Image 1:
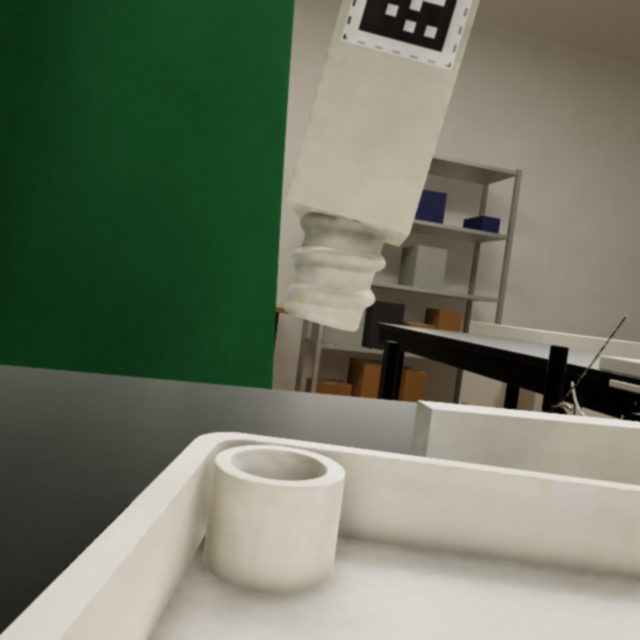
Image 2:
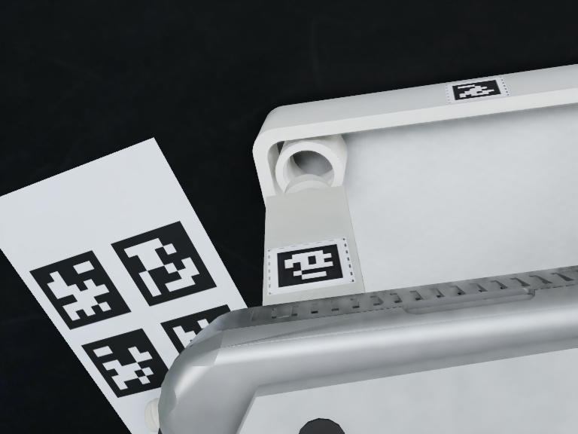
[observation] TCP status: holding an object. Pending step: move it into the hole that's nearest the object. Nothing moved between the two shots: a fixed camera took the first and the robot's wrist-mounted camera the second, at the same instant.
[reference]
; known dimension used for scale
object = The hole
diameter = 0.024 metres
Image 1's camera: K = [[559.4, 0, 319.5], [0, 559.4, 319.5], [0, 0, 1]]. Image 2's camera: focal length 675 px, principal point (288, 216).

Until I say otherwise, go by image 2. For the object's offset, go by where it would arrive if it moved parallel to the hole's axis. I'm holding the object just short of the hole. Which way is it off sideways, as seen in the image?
Right.
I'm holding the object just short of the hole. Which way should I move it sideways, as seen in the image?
Left.
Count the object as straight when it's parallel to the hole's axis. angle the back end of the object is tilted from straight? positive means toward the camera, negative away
+3°
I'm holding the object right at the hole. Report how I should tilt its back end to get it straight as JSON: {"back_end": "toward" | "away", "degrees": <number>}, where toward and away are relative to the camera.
{"back_end": "away", "degrees": 3}
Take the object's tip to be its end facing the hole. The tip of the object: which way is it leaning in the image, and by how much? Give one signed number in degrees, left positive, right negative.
9°
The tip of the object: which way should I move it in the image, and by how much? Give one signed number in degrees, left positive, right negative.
-9°
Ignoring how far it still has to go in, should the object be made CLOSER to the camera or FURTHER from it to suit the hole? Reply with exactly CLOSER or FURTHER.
FURTHER
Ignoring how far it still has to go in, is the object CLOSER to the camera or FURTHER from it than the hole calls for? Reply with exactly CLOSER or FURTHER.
CLOSER
